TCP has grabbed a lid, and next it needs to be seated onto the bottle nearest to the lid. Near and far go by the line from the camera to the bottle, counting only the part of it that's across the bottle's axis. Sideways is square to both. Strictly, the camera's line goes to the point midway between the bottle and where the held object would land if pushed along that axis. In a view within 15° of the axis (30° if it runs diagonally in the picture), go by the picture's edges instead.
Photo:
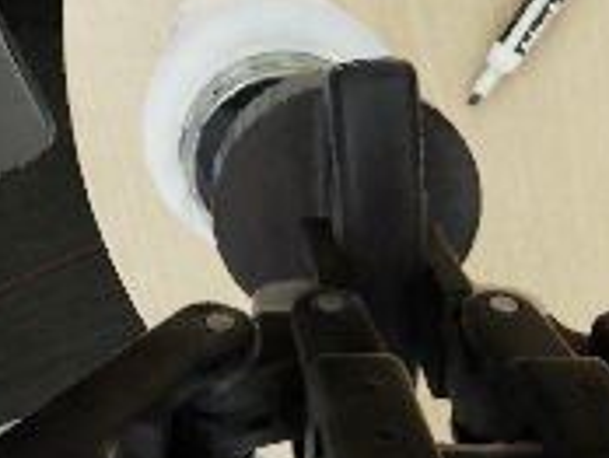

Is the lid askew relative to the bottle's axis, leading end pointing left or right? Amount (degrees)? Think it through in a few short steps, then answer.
Leading end at x=333, y=184
50 mm back along its center line: x=368, y=267
If it were straight, that would be at x=369, y=265
The difference has a component of 2.3 px left
At about 4.73 px/mm, that's 2.3 / 4.73 = 0.5 mm
Its rear end leans asin(0.5 / 50) = 1° that way, so its leading end points right
Answer: Right, 1°

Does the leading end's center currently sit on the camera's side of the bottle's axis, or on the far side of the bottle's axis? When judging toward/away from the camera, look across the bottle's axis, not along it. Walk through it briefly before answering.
Leading end at x=333, y=184, bottle at x=285, y=167
Gap along the axis ≈ 12.5 mm
Pushed straight on, it lands at x=327, y=170
Its miss has a component of 16.4 px away from the camera
Scale that way ≈ 3.21 px/mm
Offset = 16.4 / 3.21 = 5.1 mm
Answer: Far side

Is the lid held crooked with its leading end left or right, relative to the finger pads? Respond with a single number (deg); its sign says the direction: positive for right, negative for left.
-1

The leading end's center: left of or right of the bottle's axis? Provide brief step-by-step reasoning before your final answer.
Leading end at x=333, y=184, bottle at x=285, y=167
Gap along the axis ≈ 12.5 mm
Pushed straight on, it lands at x=327, y=170
Its miss has a component of 38.1 px right
Scale that way ≈ 3.45 px/mm
Offset = 38.1 / 3.45 = 11.0 mm
Answer: Right
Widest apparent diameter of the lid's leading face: 248 px
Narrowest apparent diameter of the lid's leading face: 226 px
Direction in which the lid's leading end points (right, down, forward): [0.01, -0.32, 0.95]
